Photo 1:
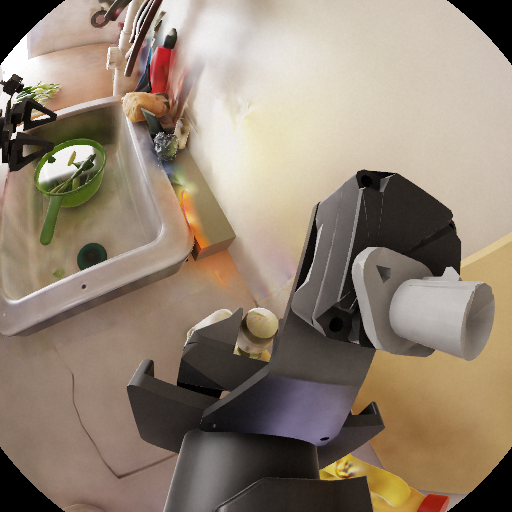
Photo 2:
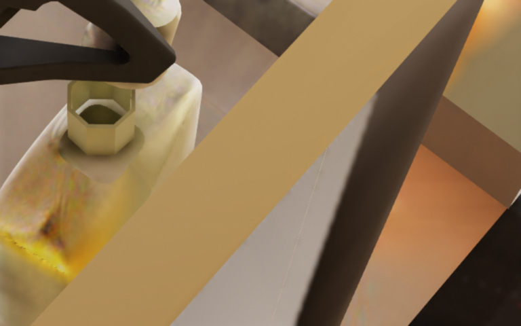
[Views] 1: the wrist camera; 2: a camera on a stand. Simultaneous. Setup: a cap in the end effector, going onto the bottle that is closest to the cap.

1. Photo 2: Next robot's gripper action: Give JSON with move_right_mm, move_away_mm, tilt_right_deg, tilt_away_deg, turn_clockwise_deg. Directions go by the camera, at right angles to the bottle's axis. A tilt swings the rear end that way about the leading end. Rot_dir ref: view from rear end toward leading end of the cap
{"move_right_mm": -7.3, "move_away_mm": -8.0, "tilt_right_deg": -11, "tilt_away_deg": -13, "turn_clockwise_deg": 0}
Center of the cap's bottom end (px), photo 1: (252, 336)
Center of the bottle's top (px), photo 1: (250, 348)
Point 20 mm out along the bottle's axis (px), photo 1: (260, 347)
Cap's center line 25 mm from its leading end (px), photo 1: (261, 323)
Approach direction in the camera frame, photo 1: [-0.42, 0.41, 0.81]
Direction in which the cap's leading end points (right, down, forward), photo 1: [-0.27, 0.65, 0.71]
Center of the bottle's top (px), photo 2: (101, 97)
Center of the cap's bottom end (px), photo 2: (124, 54)
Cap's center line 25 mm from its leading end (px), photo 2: (142, 3)
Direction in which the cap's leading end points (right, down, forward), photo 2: [-0.29, 0.59, 0.75]
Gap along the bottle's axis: 16.5 mm
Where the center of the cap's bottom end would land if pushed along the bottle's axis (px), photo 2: (123, 77)
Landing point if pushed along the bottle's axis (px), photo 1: (244, 337)
